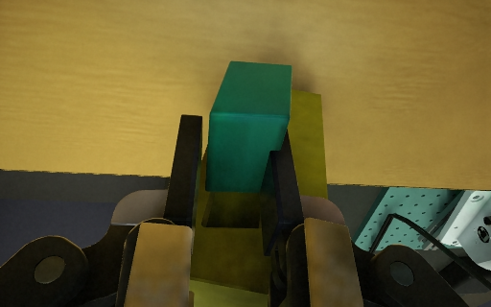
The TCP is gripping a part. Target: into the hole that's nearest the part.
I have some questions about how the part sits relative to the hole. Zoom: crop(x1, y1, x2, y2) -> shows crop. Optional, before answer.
crop(100, 20, 350, 270)
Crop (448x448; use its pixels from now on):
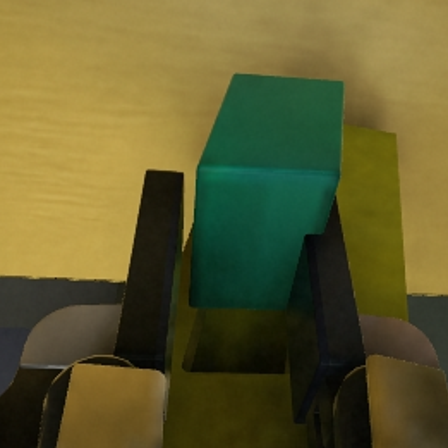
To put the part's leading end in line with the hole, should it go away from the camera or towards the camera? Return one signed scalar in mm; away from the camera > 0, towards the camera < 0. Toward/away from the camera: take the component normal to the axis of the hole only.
-2.6
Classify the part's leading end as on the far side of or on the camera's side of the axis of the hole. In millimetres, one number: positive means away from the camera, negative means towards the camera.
2.6
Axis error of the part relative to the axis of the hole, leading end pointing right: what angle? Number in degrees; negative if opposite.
1
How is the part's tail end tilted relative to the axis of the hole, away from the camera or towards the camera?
away
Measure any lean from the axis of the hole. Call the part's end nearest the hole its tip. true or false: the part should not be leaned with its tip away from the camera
false
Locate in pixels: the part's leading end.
(255,255)
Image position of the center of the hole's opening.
(248,311)
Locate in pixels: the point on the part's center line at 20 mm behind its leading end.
(266,180)
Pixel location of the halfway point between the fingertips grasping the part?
(234,213)
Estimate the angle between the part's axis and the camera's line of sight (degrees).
45
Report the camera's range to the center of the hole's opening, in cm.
12.4 cm
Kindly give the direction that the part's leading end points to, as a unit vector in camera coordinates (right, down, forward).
[-0.10, 0.72, 0.69]
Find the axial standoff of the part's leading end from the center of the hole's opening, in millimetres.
16.6
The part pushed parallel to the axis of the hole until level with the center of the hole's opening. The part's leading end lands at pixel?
(248,301)
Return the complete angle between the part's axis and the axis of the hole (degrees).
3
